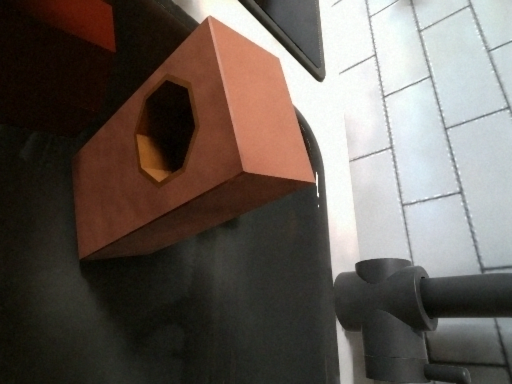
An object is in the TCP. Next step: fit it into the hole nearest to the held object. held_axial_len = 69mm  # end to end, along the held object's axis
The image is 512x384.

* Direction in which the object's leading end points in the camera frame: [0.65, 0.07, 0.76]
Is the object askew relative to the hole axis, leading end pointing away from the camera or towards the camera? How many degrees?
0.5° towards
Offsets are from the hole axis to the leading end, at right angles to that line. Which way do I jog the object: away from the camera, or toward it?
away
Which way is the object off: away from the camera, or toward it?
toward
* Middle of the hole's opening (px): (162, 130)
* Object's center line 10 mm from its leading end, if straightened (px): (34, 53)
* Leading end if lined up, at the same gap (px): (60, 107)
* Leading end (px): (85, 70)
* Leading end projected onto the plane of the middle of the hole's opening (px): (191, 105)
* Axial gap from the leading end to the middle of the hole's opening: 30.3 mm
